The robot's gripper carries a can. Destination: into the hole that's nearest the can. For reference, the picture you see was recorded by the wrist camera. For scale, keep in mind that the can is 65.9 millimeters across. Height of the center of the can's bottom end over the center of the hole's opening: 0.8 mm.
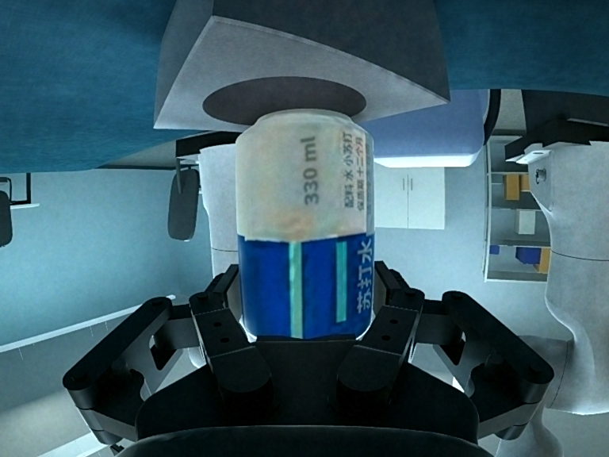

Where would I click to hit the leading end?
(303, 122)

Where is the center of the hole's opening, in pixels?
(284, 108)

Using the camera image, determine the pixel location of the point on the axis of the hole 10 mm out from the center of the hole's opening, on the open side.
(284, 131)

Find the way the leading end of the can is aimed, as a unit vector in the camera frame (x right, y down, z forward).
[-0.02, -0.99, -0.10]

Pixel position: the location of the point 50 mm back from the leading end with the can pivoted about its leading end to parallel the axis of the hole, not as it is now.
(306, 224)

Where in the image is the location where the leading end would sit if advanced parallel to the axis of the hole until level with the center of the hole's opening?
(303, 121)

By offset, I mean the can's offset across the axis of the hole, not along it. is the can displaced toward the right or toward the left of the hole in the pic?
toward the right

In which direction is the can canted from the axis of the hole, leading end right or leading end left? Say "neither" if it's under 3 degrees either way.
neither

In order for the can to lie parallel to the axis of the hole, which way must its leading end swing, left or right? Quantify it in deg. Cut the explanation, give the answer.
0 degrees

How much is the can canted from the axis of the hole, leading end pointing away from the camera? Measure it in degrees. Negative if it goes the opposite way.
0

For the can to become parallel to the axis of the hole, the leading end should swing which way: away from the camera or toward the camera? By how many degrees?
0 degrees

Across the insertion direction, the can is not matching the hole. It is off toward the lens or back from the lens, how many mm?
Back from the lens, 22.5 mm.
